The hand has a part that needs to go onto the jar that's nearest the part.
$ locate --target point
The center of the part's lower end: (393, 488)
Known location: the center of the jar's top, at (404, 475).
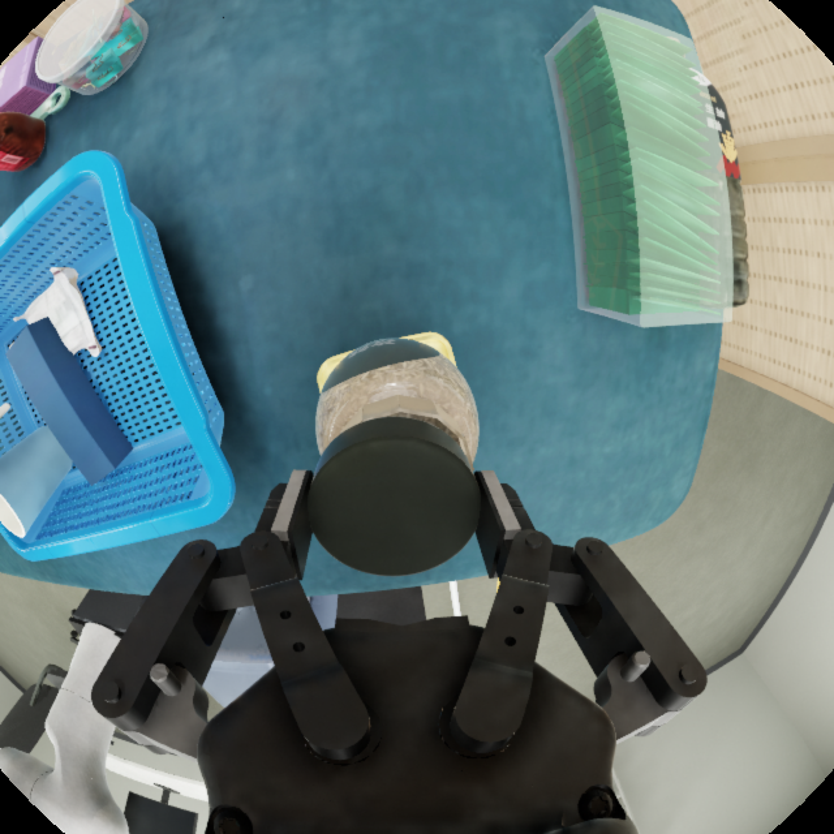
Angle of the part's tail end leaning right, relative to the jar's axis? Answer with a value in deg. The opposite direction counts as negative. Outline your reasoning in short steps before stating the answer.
Leading end at (393, 488)
10 mm back along its center line: (394, 502)
If it were straight, that would be at (394, 502)
The difference has a component of 0.5 px left
At about 2.66 px/mm, that's 0.5 / 2.66 = 0.2 mm
Its tail end leans asin(0.2 / 10) = 1° that way, so its leading end points right
Answer: -1
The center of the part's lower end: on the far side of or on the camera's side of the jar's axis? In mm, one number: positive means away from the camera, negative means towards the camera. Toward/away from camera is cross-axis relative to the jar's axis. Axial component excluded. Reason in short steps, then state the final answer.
Leading end at (393, 488), jar at (404, 475)
Gap along the axis ≈ 1.2 mm
Pushed straight on, it lands at (393, 486)
Its miss has a component of 10.0 px away from the camera
Scale that way ≈ 2.12 px/mm
Offset = 10.0 / 2.12 = 4.7 mm
Answer: +4.7
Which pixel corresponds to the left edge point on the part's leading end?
(316, 494)
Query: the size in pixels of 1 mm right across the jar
2.5
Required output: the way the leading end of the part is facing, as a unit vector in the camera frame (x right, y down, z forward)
[-0.08, -0.39, 0.92]
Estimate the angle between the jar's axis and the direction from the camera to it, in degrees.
31
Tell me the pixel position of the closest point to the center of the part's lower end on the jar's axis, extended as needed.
(404, 476)
